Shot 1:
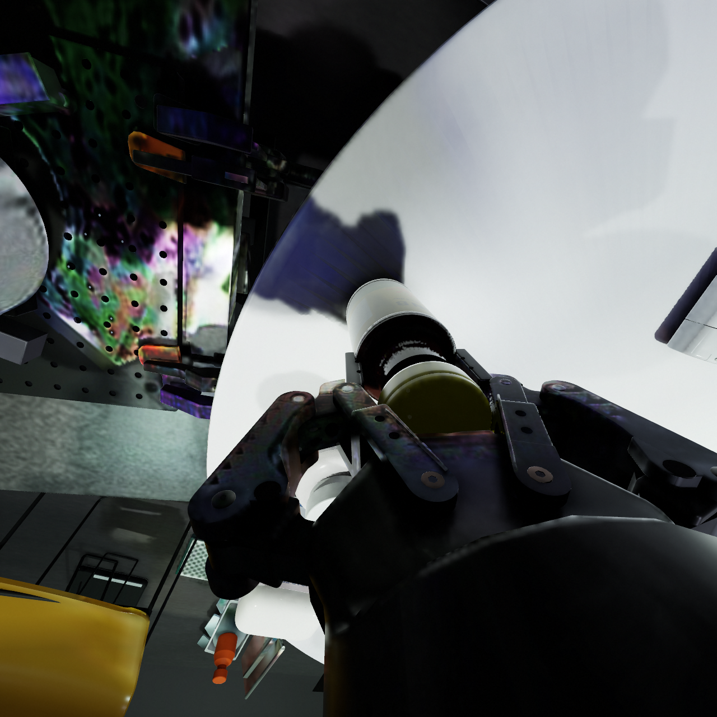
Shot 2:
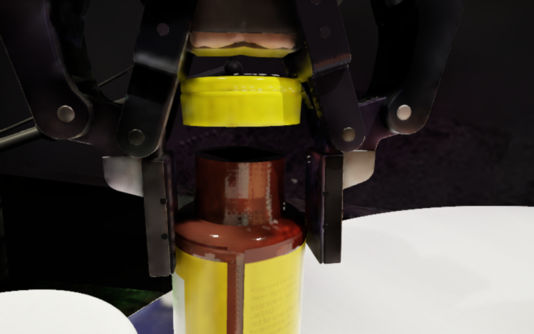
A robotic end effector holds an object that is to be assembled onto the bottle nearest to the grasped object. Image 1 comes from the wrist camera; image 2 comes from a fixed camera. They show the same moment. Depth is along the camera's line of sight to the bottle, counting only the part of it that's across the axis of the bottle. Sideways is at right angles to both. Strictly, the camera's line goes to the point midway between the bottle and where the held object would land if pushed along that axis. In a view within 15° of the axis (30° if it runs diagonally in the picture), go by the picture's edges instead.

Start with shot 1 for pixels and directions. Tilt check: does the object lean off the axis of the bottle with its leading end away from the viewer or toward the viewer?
away

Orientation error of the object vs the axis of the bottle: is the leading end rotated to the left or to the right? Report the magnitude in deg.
right, 0.5°
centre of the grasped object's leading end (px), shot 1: [427, 407]
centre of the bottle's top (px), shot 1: [419, 389]
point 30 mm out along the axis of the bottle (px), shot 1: [443, 435]
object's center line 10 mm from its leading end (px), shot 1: [434, 421]
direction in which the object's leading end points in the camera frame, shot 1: [-0.06, -0.39, 0.92]
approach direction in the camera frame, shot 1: [-0.09, -0.43, 0.90]
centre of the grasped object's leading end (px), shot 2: [242, 123]
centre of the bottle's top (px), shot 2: [240, 153]
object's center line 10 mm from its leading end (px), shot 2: [241, 93]
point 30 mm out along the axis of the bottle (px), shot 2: [242, 65]
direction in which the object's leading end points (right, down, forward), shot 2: [0.01, 0.98, 0.18]
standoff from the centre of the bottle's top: 11 mm
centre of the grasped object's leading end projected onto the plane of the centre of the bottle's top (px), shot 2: [241, 154]
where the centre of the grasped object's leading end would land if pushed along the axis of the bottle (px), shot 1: [419, 392]

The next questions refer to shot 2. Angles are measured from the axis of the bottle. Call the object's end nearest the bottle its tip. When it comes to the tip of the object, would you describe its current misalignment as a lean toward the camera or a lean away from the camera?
Toward

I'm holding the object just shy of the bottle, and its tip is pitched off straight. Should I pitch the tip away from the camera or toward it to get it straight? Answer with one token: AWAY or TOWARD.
AWAY
